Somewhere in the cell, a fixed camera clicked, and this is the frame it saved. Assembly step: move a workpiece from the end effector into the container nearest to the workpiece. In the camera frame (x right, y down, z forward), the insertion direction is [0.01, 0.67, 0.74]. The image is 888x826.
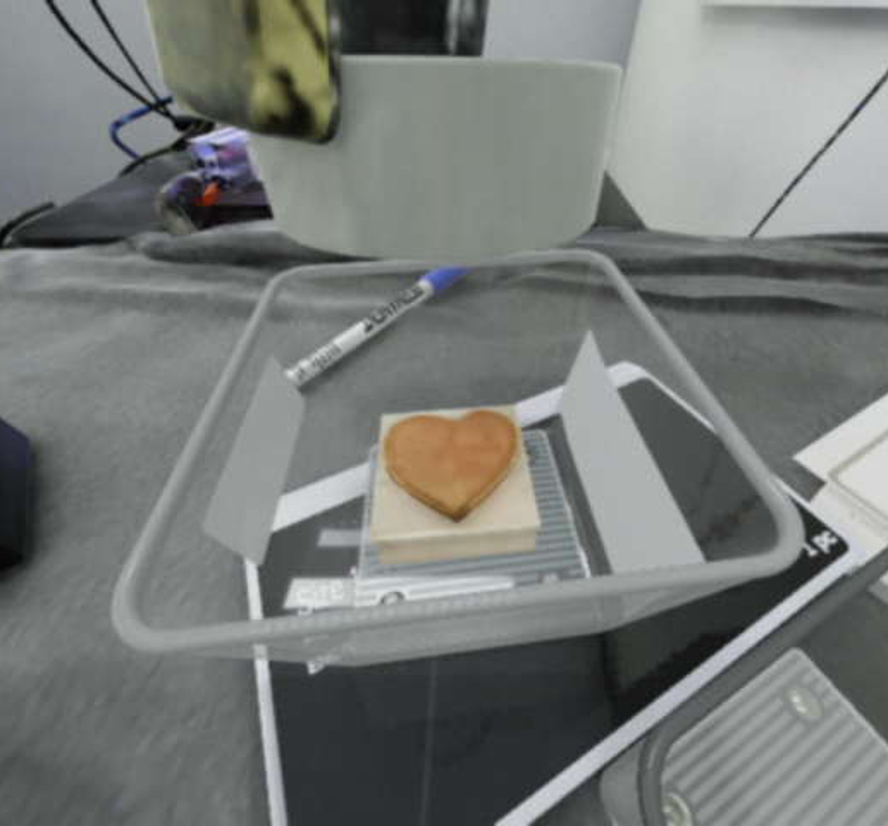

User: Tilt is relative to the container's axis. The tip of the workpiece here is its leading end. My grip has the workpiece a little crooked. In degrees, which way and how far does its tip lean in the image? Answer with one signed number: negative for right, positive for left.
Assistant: 1.5°

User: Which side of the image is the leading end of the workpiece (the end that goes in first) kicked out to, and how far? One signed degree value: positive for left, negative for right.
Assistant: 1.5°

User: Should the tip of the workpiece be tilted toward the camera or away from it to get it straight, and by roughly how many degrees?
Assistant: Away from the camera, 6.7°

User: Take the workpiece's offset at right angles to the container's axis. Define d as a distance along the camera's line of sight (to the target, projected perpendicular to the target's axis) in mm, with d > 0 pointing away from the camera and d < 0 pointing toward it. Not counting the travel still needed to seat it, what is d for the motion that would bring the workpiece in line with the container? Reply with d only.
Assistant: -9

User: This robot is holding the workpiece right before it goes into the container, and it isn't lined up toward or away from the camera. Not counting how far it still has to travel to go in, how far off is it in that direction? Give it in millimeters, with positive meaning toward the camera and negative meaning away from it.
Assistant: -9 mm

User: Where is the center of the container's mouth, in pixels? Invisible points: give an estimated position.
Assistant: (456, 360)

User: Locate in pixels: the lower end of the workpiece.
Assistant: (439, 208)

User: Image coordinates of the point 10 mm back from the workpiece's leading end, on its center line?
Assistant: (436, 140)

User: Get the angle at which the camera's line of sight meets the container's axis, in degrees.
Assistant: 50.2

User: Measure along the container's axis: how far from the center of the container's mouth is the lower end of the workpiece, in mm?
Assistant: 28 mm

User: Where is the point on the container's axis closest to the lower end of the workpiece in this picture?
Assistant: (447, 229)

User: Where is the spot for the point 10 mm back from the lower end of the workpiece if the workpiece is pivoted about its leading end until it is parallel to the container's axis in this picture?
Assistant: (434, 141)

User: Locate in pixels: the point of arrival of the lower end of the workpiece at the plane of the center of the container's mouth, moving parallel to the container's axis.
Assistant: (450, 336)
